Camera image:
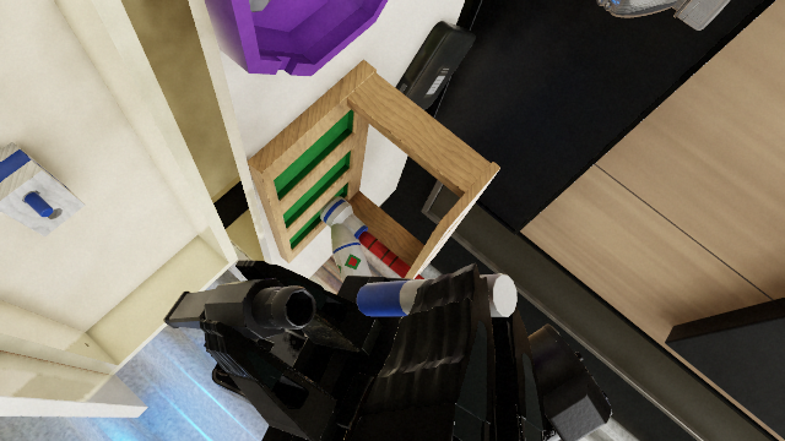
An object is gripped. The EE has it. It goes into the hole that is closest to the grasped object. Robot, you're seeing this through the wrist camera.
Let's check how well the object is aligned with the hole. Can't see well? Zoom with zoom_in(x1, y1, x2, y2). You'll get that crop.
zoom_in(220, 210, 450, 440)
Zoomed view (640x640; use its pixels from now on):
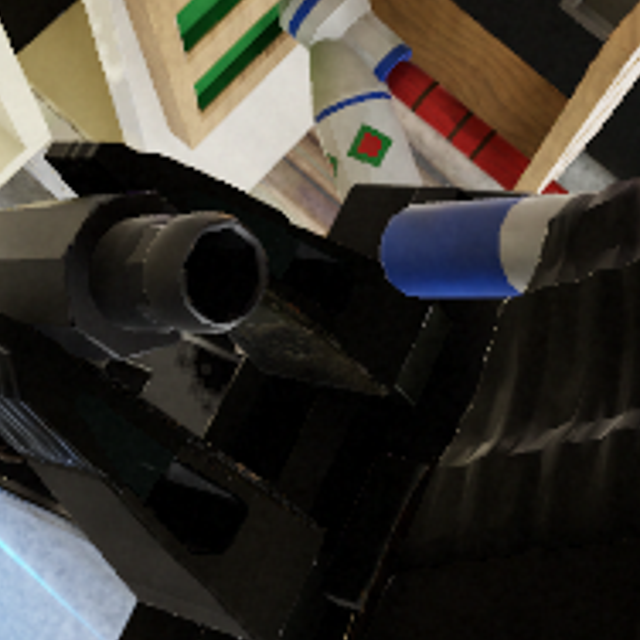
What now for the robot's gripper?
Move the object 2 mm toward the bottom of the picture and 2 mm away from the viewer. Then push it straight in.
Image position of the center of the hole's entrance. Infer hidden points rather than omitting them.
(224, 272)
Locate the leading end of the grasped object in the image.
(410, 251)
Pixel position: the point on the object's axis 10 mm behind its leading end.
(480, 248)
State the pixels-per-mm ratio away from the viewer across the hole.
7.2
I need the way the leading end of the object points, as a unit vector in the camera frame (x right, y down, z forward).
[-0.68, 0.14, 0.72]
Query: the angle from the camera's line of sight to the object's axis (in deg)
40
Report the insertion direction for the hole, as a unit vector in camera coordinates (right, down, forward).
[-0.70, 0.14, 0.70]
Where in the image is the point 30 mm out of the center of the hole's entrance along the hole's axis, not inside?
(393, 268)
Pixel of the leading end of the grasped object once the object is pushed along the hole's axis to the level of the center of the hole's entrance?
(209, 258)
